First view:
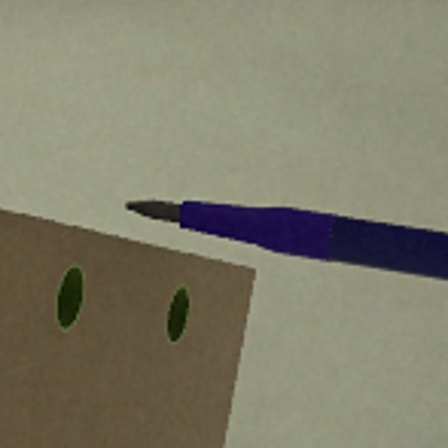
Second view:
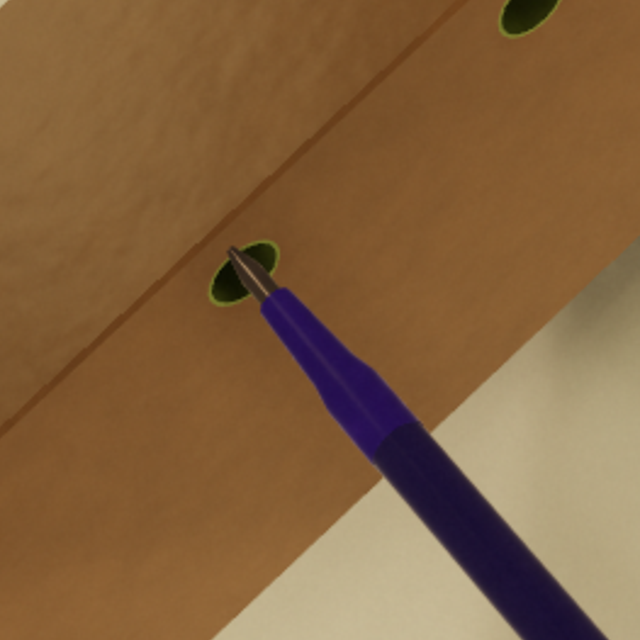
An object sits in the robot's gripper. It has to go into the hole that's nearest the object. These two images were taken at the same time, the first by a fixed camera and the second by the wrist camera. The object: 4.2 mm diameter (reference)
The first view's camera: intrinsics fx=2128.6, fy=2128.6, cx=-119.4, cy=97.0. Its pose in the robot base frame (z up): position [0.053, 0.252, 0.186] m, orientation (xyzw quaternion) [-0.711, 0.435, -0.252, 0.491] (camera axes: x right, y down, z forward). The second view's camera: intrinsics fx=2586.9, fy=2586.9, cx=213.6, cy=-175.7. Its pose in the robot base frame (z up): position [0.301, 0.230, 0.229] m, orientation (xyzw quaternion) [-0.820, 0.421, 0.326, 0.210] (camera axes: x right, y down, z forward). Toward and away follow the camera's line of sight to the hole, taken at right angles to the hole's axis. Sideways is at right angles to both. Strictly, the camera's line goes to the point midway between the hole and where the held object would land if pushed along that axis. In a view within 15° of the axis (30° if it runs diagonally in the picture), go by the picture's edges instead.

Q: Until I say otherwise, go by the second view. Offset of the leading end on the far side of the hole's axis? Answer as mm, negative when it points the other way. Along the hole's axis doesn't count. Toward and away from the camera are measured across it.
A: -9.3

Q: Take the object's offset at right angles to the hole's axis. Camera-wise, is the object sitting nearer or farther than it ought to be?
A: nearer

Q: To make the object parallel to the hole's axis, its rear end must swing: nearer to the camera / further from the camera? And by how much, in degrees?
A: 1 degree further
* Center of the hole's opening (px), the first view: [70, 297]
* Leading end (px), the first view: [127, 205]
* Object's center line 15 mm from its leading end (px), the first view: [285, 230]
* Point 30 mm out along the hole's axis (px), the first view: [394, 363]
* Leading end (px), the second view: [230, 250]
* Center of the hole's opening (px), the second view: [244, 273]
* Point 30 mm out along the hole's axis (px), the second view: [499, 575]
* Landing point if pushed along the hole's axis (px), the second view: [204, 218]
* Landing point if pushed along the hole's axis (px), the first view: [93, 199]
